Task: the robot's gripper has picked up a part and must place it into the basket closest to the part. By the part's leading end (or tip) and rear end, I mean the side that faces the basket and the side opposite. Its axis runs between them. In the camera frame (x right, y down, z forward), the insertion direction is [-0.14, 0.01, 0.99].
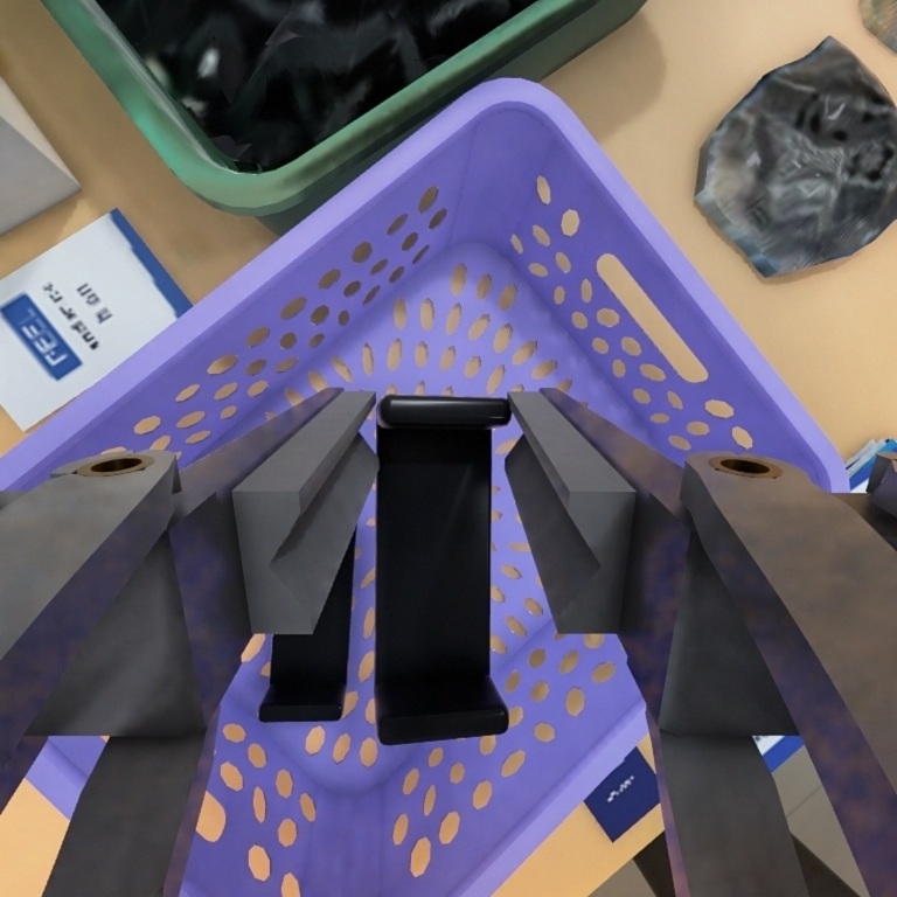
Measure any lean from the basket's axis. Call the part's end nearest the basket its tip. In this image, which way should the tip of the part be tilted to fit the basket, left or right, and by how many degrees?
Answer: Right, 2 degrees
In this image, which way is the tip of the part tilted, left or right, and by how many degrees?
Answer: Left, 2 degrees
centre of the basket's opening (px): (429, 538)
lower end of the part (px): (432, 548)
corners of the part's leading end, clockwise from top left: (375, 402), (489, 405), (486, 689), (373, 698)
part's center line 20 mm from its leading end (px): (445, 567)
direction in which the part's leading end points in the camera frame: [-0.18, 0.00, 0.98]
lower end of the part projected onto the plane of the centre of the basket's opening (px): (427, 539)
